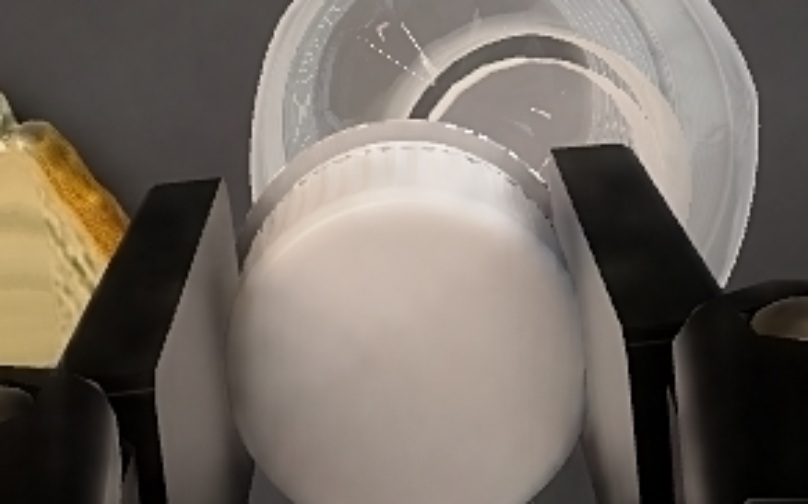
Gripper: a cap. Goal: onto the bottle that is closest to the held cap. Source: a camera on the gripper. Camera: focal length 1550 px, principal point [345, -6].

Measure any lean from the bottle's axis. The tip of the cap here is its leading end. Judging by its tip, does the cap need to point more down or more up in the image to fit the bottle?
down
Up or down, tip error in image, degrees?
Up 11°
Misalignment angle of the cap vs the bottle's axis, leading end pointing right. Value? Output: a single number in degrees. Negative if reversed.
0
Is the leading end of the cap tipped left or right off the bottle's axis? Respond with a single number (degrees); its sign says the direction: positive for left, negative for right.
0
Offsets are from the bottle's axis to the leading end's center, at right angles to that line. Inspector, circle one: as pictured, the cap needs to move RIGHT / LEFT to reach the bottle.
Right
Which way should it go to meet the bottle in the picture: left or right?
Right
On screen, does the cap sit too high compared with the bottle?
No
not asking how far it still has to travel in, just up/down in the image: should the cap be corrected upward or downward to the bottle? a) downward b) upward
b
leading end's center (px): [406, 288]
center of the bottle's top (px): [541, 181]
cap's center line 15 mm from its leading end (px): [408, 364]
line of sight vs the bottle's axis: 8°
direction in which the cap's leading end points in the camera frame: [0.03, -0.16, 0.99]
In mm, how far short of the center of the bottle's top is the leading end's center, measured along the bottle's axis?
Can't tell exactly from nearly end-on: probably 14 to 29 mm. A side view would help.
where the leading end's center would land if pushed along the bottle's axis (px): [402, 253]
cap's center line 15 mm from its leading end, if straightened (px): [410, 324]
